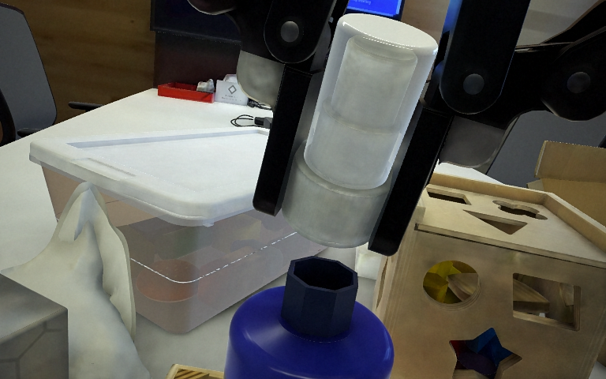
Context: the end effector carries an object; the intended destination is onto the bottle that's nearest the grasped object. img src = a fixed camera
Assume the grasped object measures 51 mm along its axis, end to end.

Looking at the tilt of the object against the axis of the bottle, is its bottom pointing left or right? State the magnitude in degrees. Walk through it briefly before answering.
Bottom at (329, 212)
50 mm back along its center line: (387, 34)
If it were straight, that would be at (363, 24)
The difference has a component of 23.8 px right
At about 4.39 px/mm, that's 23.8 / 4.39 = 5.4 mm
Its rear end leans asin(5.4 / 50) = 6° that way, so its bottom points left
Answer: 6 degrees left
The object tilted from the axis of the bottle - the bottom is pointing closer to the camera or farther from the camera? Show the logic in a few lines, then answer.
If it were straight, the object would be seen about 71° from end-on
It's seen about 52° from end-on
Its rear end leans 71 - 52 = 19° closer to the camera, so its bottom points farther from the camera
Answer: farther
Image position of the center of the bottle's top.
(323, 272)
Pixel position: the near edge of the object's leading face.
(321, 245)
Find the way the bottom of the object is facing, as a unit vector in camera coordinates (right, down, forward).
[-0.21, 0.78, 0.59]
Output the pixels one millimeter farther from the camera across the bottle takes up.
1.6
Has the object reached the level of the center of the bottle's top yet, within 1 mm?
no
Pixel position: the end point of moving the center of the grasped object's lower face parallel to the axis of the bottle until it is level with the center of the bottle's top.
(318, 273)
